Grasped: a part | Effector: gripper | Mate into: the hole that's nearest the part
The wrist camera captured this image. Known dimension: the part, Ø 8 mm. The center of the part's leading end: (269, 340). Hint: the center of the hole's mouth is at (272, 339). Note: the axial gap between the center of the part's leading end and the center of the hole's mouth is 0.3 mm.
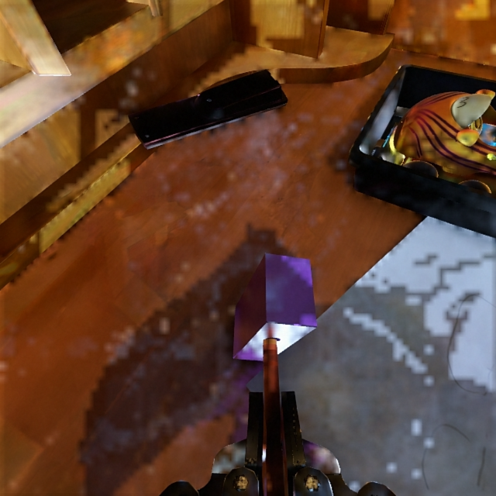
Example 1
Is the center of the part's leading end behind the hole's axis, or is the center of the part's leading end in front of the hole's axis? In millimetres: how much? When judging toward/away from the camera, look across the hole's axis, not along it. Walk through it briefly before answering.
Leading end at (269, 340), hole at (272, 339)
Gap along the axis ≈ 0.3 mm
Pushed straight in, it lands at (269, 339)
Its miss has a component of 0.3 px toward the viewer
Scale that way ≈ 0.49 px/mm
Offset = 0.3 / 0.49 = 0.6 mm
Answer: 0.6 mm in front
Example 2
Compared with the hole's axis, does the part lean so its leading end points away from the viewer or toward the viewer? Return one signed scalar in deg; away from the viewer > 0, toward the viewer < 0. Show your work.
If it were straight, the part would be seen about 75° from end-on
It's seen about 76° from end-on
Its rear end leans 76 - 75 = 1° away from the viewer, so its leading end points toward the viewer
Answer: -1
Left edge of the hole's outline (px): (264, 339)
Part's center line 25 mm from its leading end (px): (271, 389)
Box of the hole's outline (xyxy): [264, 337, 280, 341]
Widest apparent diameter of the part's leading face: 14 px
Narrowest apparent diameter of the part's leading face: 3 px
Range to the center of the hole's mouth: 17.0 cm
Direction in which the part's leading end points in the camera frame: [0.00, -0.85, 0.53]
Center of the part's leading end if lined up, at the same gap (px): (272, 340)
